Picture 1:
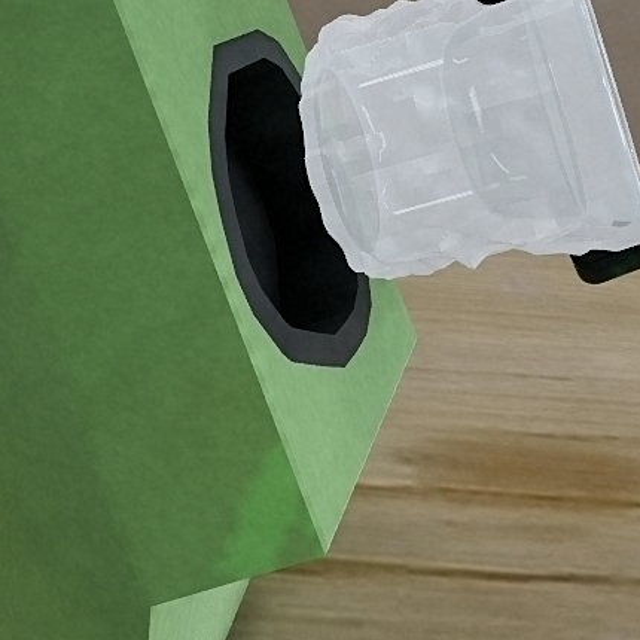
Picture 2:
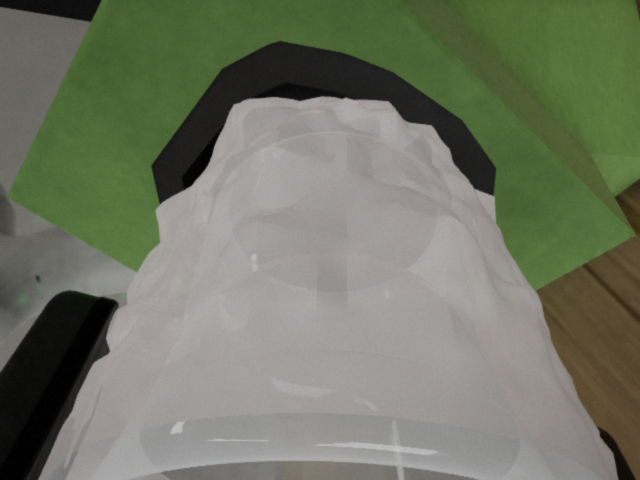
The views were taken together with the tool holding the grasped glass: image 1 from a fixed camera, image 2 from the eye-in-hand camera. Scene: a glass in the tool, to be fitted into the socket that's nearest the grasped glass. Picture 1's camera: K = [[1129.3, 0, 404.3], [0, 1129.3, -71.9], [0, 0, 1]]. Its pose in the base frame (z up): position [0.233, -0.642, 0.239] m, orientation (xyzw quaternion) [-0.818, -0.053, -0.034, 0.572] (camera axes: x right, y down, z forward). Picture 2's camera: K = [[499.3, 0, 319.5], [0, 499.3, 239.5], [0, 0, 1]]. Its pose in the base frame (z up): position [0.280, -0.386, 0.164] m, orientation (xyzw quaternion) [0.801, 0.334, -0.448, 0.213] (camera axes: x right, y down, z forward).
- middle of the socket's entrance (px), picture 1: (292, 194)
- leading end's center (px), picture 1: (340, 152)
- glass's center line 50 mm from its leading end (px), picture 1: (581, 87)
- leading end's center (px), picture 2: (318, 222)
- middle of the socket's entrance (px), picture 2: (310, 225)
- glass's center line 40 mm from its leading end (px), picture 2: (307, 427)
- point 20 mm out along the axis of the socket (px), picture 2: (296, 294)
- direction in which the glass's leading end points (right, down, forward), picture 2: [0.03, -0.68, 0.73]
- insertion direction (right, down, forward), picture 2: [0.11, -0.65, 0.75]
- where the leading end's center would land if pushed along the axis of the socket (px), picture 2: (324, 193)
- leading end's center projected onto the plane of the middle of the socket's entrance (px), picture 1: (298, 168)
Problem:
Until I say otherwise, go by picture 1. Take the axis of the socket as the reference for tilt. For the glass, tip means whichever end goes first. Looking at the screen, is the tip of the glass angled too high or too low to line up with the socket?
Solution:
Too high
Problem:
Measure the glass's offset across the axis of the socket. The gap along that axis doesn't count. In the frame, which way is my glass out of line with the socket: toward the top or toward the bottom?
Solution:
top
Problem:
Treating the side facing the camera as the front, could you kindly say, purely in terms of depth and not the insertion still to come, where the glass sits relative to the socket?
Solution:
Behind it
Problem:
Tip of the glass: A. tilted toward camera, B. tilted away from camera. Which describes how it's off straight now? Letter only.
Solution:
A
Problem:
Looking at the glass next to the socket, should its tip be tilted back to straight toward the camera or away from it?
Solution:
Its tip should be tilted back away from the camera.
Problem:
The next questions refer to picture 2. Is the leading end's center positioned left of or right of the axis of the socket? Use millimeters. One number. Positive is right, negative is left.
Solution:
1.4
